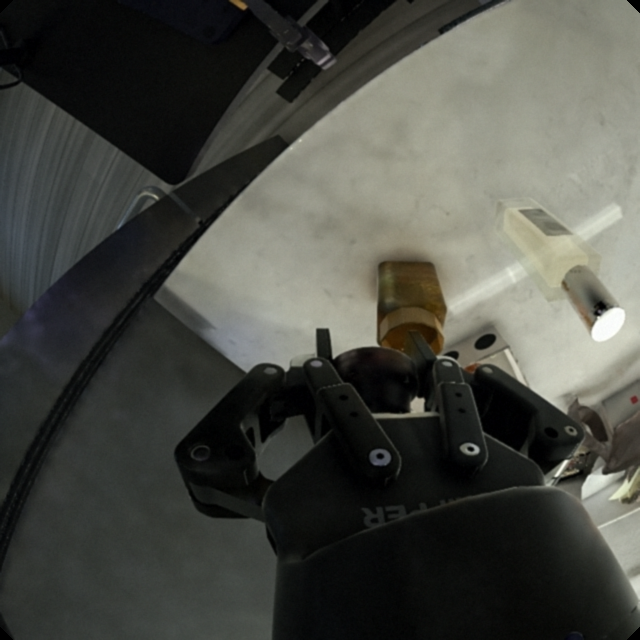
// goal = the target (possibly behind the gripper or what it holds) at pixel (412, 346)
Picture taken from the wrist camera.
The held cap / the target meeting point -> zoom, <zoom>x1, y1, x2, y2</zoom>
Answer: <zoom>260, 230, 480, 450</zoom>
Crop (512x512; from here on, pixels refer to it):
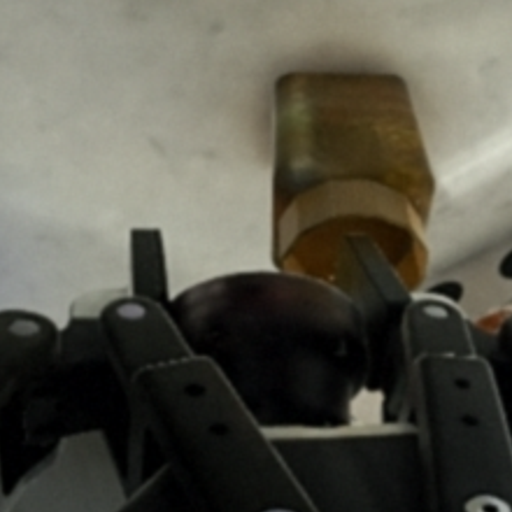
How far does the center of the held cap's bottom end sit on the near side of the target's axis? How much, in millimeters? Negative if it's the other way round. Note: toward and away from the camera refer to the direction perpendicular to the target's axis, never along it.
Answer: 10.1
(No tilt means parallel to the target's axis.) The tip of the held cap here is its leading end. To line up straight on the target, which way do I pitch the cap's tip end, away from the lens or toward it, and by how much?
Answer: Away from the lens, 4°
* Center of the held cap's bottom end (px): (257, 329)
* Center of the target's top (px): (354, 270)
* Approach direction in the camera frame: [0.13, -0.65, 0.75]
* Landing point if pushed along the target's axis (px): (258, 247)
